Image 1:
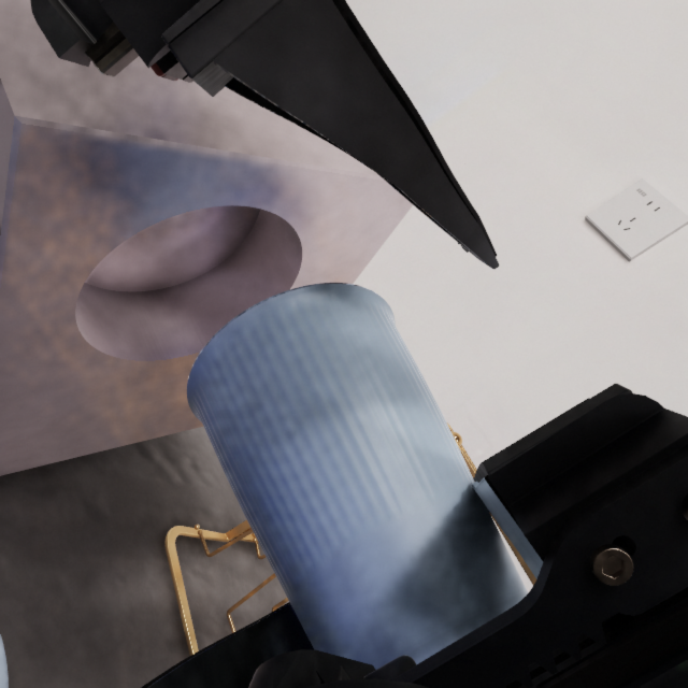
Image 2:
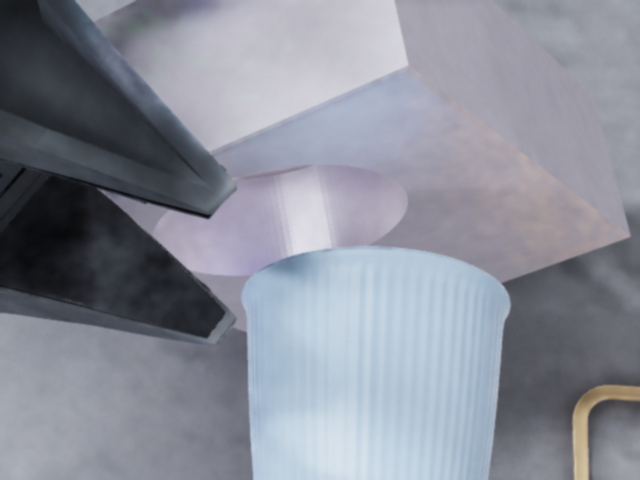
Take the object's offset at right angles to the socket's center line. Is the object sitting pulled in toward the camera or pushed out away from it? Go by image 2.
Pulled in toward the camera, 9.8 mm.

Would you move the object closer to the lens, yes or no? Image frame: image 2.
No

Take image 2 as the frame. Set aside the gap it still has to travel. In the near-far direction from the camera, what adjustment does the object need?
Move it farther from the camera.

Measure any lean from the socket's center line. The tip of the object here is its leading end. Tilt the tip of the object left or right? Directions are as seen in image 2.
Left

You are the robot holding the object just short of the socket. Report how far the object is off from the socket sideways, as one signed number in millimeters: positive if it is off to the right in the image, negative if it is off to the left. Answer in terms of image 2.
+25.6 mm

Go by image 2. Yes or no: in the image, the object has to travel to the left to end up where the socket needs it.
Yes

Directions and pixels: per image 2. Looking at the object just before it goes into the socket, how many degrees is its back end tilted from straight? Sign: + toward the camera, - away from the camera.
+3°
